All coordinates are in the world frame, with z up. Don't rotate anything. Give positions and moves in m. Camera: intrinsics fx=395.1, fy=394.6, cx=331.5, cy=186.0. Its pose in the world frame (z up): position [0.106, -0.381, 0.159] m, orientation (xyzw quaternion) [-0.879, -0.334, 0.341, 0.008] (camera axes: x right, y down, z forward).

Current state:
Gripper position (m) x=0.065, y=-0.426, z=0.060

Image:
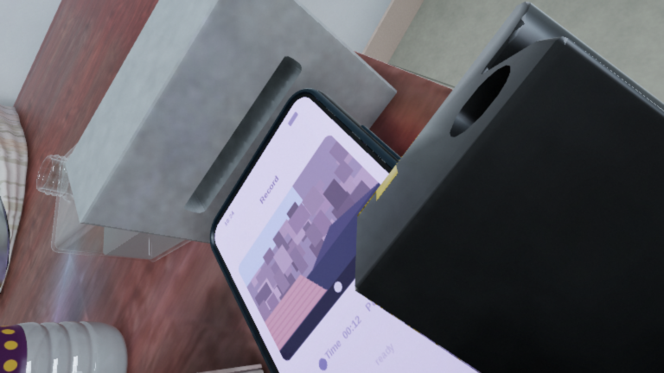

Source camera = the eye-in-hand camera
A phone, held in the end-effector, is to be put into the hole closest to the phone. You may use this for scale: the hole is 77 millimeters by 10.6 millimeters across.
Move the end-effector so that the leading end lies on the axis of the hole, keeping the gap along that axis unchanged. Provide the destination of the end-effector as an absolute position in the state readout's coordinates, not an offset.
x=0.065, y=-0.424, z=0.061
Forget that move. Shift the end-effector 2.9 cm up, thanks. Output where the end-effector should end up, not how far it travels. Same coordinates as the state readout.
x=0.065, y=-0.426, z=0.089
